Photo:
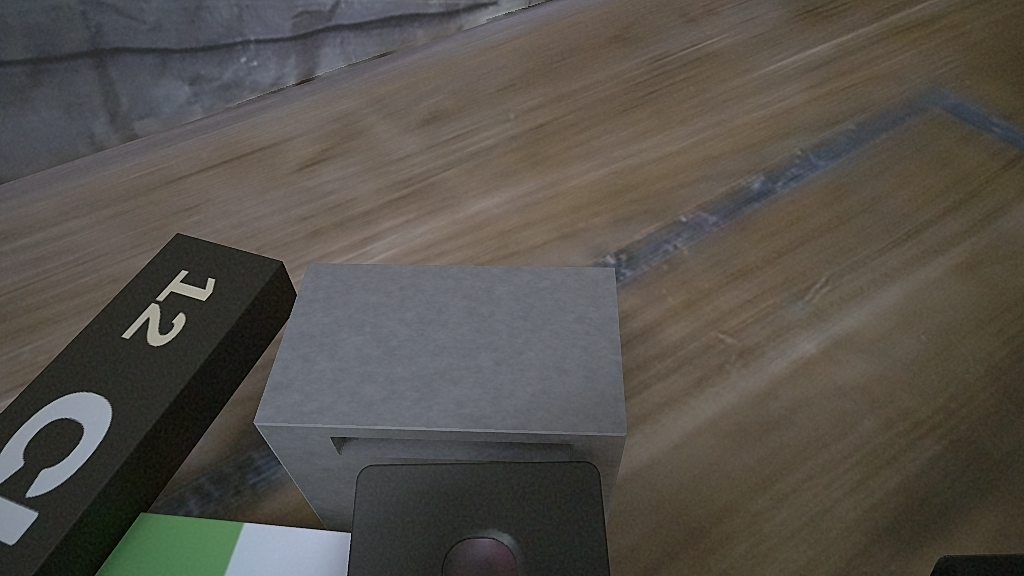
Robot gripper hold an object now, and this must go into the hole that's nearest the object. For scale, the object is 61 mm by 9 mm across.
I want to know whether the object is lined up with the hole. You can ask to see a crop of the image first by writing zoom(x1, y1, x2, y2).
zoom(180, 46, 710, 576)
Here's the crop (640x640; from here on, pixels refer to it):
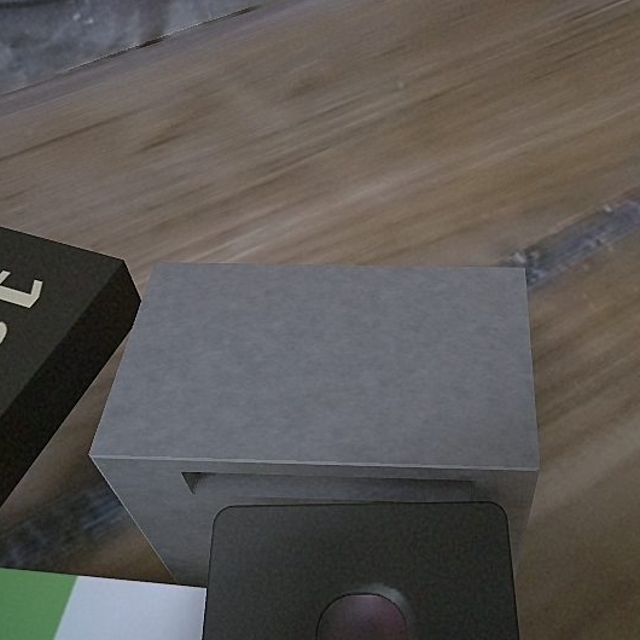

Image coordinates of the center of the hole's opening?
(329, 487)

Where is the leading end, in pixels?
(361, 508)

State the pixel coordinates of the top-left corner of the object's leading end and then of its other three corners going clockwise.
(218, 504), (502, 499), (496, 511), (224, 516)

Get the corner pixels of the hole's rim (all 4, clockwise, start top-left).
(180, 471), (475, 480), (473, 503), (192, 494)

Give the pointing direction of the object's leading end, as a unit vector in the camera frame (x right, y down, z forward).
[-0.03, -0.85, 0.52]

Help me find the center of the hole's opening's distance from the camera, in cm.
17.4 cm

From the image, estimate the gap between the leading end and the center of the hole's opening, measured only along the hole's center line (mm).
4

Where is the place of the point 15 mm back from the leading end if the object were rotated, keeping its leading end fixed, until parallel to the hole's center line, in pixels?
(355, 578)

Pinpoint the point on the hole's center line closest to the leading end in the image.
(327, 506)

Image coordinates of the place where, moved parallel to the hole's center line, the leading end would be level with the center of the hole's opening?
(363, 489)

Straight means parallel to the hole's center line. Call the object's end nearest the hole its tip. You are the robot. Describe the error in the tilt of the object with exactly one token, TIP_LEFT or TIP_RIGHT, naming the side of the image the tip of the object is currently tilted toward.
TIP_LEFT

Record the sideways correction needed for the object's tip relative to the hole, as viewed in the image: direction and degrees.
Right, 5°

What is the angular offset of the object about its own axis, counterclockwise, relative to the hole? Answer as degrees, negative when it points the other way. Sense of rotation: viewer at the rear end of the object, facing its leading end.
-4

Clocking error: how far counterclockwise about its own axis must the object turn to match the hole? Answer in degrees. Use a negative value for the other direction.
+4

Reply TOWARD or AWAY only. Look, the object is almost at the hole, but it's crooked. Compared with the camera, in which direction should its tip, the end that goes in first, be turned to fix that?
AWAY
